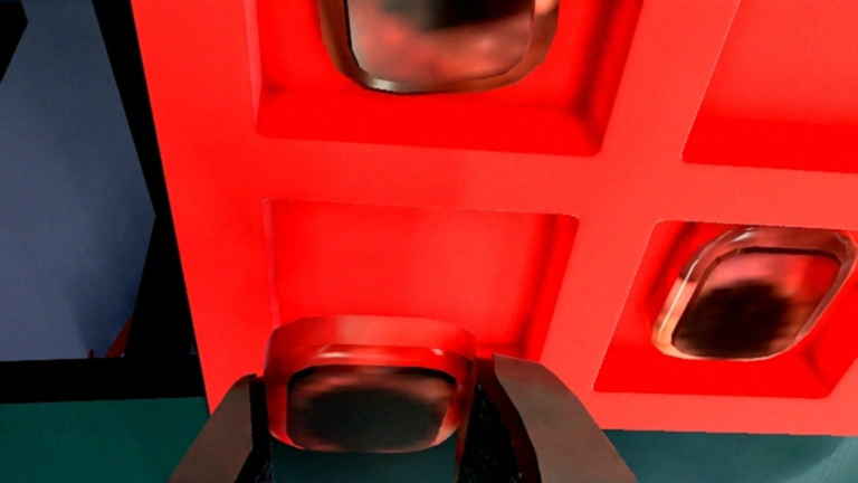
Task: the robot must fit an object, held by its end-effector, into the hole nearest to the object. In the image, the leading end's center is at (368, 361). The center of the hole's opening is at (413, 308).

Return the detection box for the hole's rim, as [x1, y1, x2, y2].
[261, 199, 590, 391]
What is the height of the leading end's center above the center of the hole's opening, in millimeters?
16.0 mm
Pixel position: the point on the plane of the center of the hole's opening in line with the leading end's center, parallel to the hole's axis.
(368, 285)
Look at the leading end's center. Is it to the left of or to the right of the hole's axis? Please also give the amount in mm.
left, 7.9 mm
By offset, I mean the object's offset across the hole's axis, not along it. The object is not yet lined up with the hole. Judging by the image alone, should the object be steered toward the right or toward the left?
Toward the right
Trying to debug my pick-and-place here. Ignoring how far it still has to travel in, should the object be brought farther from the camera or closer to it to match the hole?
Farther
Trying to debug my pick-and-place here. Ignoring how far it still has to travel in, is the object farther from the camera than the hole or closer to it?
Closer
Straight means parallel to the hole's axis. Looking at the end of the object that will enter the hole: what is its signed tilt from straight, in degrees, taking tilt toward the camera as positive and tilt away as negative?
9°
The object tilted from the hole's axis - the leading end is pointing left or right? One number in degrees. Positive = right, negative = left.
0
